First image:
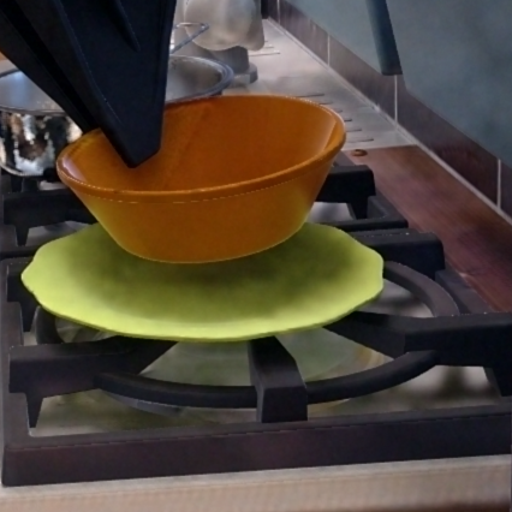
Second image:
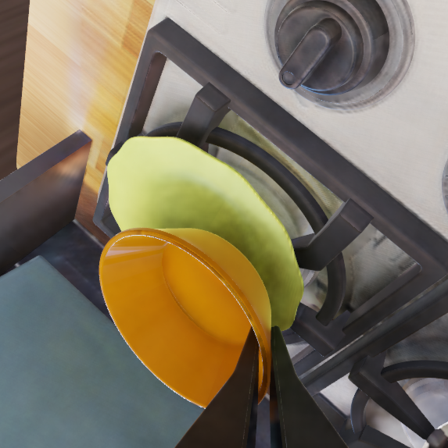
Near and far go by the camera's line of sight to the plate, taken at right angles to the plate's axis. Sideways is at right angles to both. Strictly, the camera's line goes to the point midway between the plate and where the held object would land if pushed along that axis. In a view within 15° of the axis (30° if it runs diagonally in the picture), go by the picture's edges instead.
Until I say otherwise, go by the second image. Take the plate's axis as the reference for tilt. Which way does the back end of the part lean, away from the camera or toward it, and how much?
Toward the camera, 4 degrees.
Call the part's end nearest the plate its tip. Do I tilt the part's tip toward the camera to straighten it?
Yes.
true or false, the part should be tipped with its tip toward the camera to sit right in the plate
true
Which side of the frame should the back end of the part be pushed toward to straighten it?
Right
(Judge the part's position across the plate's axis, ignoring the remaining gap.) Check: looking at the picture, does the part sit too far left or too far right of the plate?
Too far right
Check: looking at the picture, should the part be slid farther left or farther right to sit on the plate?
Farther left
